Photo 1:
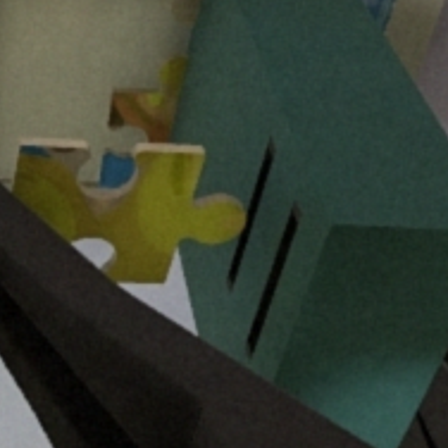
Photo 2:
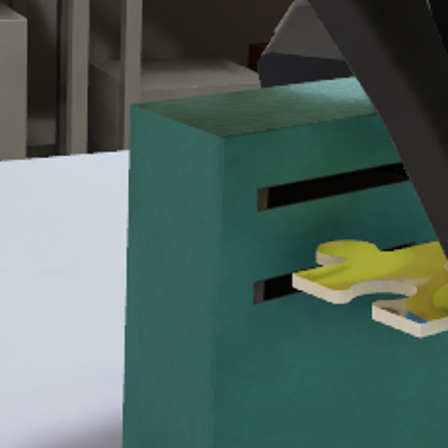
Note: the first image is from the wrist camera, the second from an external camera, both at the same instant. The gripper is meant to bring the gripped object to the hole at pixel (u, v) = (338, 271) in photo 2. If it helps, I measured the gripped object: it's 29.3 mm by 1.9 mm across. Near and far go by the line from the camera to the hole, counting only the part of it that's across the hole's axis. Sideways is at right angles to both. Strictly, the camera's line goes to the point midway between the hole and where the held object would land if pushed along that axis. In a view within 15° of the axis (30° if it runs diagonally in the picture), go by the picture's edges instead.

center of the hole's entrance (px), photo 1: (249, 219)
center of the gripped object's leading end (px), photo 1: (243, 220)
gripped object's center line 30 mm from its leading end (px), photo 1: (65, 213)
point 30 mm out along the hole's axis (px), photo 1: (79, 211)
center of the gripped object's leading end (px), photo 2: (328, 247)
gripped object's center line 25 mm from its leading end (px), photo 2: (431, 284)
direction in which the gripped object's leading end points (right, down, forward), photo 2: [-0.71, -0.11, 0.69]
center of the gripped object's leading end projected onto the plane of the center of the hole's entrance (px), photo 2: (313, 241)
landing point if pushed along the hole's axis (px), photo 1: (265, 221)
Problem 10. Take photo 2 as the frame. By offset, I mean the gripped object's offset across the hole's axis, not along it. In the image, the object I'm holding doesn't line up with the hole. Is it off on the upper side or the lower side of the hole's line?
upper
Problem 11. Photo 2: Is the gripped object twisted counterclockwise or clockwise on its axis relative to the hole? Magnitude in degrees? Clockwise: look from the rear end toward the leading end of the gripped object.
0 degrees
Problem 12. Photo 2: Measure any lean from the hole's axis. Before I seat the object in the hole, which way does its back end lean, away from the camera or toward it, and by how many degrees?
Toward the camera, by 4 degrees.
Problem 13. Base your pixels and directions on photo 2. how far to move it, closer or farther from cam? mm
farther, 8.0 mm
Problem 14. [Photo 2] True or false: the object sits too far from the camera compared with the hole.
False
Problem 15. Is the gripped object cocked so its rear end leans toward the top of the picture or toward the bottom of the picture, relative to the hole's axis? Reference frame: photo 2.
up
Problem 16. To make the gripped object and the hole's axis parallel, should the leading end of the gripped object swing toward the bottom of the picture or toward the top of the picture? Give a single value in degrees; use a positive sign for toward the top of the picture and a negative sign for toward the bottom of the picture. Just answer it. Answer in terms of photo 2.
2
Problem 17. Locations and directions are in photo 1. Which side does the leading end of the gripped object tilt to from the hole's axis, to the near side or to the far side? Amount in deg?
far side, 4 degrees
